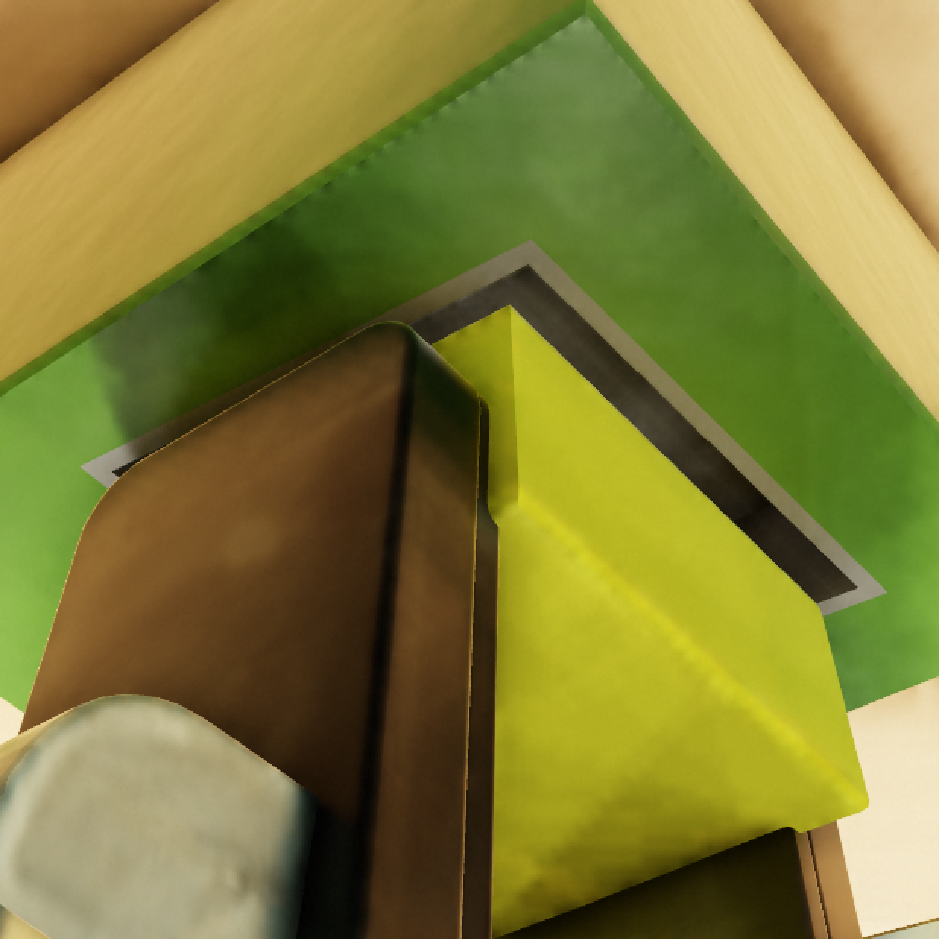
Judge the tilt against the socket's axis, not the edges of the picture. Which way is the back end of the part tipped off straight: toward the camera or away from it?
The back end is tipped toward the camera.
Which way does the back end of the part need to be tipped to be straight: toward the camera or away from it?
The back end needs to be tipped away from the camera.
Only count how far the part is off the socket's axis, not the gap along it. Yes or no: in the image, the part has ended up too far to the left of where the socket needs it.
Yes
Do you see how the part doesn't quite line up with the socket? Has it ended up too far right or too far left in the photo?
It's ended up too far left.
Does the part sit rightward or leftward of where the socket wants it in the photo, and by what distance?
Leftward, 0.6 mm
